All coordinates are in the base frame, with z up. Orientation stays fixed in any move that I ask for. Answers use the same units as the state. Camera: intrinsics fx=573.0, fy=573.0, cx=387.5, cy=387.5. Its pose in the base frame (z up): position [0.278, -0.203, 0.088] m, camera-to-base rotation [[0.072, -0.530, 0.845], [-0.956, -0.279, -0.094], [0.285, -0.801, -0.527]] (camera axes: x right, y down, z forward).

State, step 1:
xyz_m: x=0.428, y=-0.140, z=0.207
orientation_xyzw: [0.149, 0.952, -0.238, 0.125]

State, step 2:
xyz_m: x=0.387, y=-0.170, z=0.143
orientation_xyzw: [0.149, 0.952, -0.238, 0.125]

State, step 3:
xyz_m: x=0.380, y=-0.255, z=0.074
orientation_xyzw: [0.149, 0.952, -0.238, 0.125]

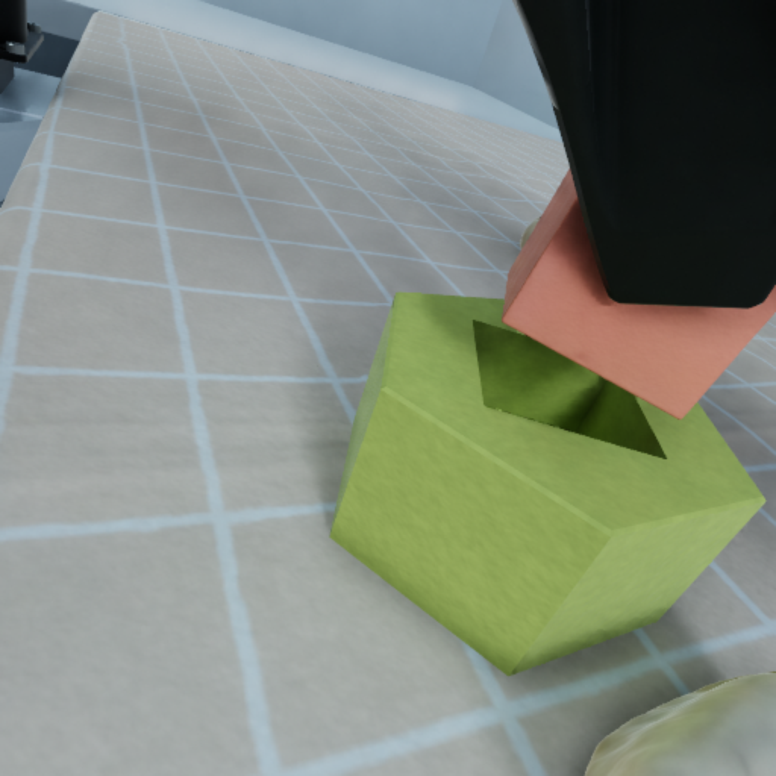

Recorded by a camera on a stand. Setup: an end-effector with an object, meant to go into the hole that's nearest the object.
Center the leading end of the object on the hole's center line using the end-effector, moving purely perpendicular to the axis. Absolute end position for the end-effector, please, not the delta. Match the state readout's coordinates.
x=0.380, y=-0.255, z=0.074
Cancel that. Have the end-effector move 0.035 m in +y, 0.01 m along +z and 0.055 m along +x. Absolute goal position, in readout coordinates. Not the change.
x=0.435, y=-0.220, z=0.084
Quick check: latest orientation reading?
[0.149, 0.952, -0.238, 0.125]
